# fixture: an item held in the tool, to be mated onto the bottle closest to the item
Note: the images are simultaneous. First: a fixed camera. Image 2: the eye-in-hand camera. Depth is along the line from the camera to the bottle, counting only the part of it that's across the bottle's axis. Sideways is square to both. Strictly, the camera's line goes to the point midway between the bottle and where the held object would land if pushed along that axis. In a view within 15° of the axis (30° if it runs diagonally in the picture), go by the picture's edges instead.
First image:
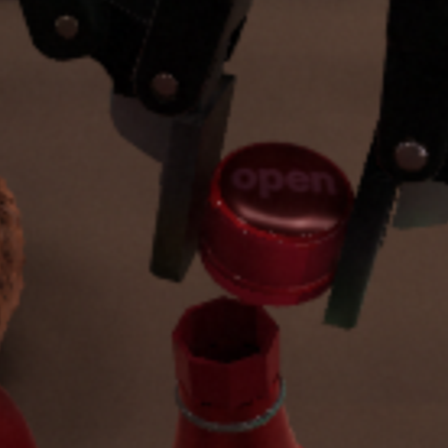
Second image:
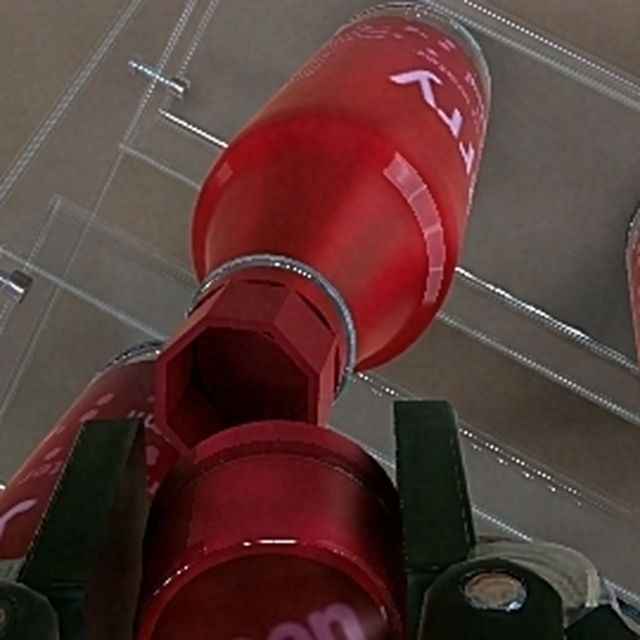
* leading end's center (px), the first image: x=271, y=249
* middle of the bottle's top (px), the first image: x=225, y=330
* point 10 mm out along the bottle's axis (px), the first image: x=223, y=296
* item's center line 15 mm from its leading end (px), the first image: x=282, y=195
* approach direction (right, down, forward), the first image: [-0.09, 0.81, 0.58]
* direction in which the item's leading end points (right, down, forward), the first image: [-0.25, 0.67, 0.70]
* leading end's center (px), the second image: x=276, y=536
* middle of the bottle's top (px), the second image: x=236, y=400
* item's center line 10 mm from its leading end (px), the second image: x=273, y=603
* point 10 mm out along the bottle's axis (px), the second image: x=216, y=436
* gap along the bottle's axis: 26.5 mm
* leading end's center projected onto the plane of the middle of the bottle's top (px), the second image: x=320, y=424
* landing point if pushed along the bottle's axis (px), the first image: x=272, y=346
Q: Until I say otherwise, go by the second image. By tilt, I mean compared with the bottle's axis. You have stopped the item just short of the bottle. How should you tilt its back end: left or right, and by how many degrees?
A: Left, 13°
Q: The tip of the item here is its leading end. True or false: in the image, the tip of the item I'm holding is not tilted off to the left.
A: False
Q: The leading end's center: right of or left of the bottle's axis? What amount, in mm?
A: right, 11.5 mm
